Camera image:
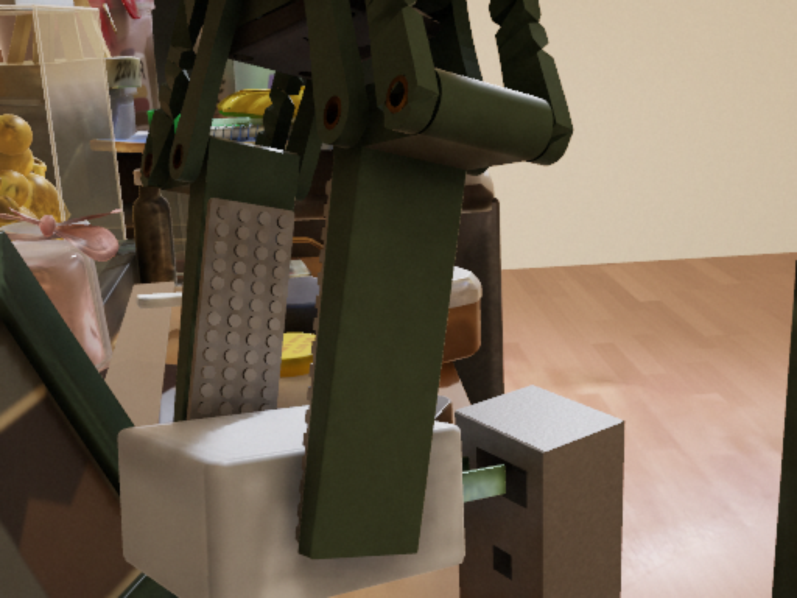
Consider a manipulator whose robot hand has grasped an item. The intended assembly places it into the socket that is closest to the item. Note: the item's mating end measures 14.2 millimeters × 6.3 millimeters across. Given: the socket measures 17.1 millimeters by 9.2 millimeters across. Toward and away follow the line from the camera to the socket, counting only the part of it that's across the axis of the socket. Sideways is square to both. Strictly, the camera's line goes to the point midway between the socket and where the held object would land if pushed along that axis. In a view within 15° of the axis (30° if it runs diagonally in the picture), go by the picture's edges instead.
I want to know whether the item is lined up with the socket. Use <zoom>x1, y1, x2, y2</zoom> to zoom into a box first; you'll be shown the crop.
<zoom>420, 400, 580, 560</zoom>
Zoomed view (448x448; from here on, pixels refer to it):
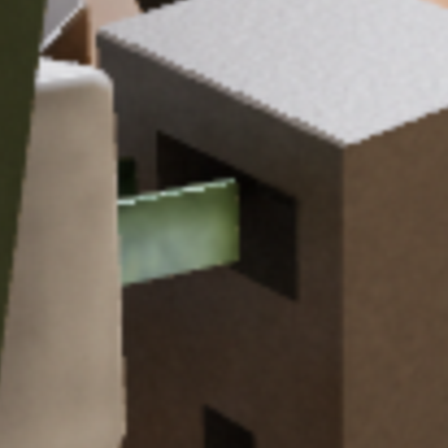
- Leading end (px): (183, 207)
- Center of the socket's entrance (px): (225, 214)
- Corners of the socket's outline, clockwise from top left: (156, 129), (297, 198), (298, 304), (158, 229)
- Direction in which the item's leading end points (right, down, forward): [0.83, -0.05, 0.56]
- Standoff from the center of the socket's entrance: 4.3 mm
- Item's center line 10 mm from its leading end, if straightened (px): (85, 244)
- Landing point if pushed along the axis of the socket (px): (223, 191)
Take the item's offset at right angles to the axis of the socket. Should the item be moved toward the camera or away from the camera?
away from the camera
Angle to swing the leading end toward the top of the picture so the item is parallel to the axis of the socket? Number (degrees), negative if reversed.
8
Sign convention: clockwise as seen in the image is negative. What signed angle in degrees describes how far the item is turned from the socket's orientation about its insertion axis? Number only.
12
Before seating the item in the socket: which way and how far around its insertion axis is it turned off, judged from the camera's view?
counterclockwise 12°
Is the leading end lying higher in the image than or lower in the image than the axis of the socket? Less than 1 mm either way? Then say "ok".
Higher
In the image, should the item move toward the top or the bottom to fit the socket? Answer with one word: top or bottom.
bottom
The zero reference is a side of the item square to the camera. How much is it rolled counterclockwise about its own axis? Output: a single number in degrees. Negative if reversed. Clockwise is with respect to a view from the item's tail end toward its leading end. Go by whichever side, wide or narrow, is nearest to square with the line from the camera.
-15
